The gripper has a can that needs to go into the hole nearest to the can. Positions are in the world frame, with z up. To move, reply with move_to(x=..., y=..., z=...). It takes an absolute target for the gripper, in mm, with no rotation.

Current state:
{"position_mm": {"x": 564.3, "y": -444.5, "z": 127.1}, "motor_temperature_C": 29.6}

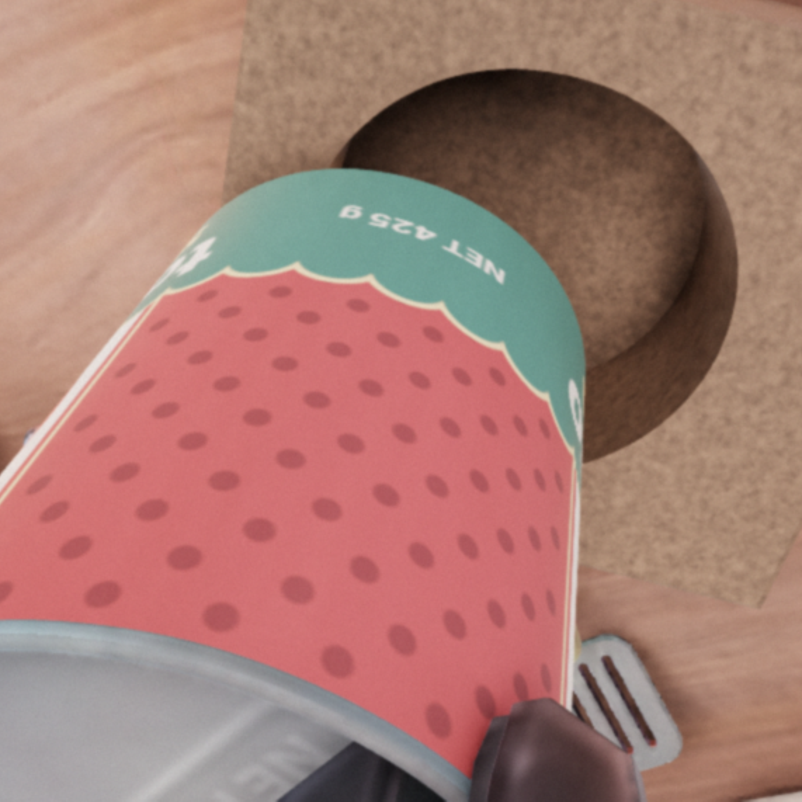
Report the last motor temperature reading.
29.6 C
